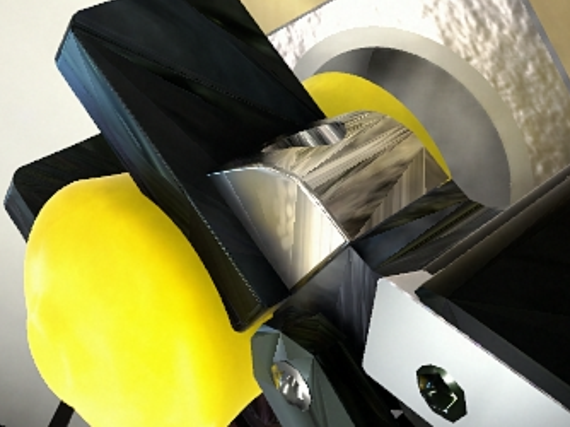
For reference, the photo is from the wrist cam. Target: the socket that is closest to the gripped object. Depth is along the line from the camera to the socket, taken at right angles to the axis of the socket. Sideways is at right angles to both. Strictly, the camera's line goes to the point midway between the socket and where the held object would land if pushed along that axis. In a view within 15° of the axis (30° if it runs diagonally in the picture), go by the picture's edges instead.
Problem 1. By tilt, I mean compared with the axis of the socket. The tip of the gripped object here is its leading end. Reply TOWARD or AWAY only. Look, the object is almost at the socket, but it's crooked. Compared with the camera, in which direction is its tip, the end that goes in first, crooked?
TOWARD
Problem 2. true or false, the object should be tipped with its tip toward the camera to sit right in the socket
false
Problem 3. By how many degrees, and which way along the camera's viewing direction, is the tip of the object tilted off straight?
8° toward the camera
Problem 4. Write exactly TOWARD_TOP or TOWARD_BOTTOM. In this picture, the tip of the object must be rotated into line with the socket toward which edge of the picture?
TOWARD_TOP
